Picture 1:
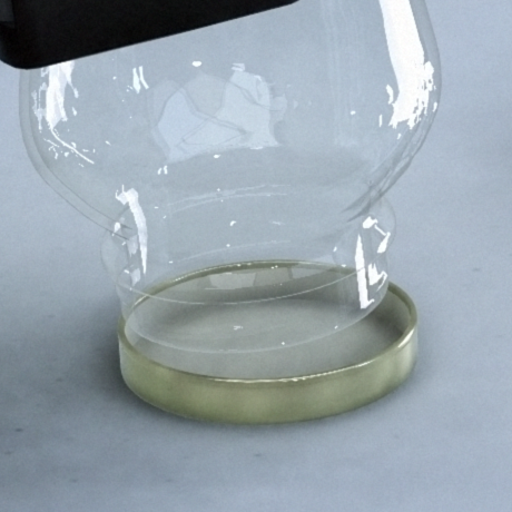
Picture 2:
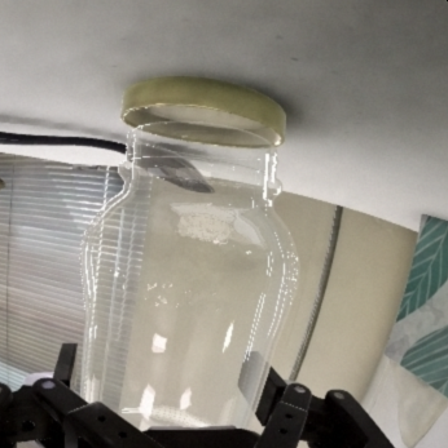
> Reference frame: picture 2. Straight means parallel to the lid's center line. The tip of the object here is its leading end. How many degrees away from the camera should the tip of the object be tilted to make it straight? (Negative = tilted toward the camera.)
-3°
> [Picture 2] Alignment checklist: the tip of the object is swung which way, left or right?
left
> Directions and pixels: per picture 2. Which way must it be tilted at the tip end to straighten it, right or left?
right
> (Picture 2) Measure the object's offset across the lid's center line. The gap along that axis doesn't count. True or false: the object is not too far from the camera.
True
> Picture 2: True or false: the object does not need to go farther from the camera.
False
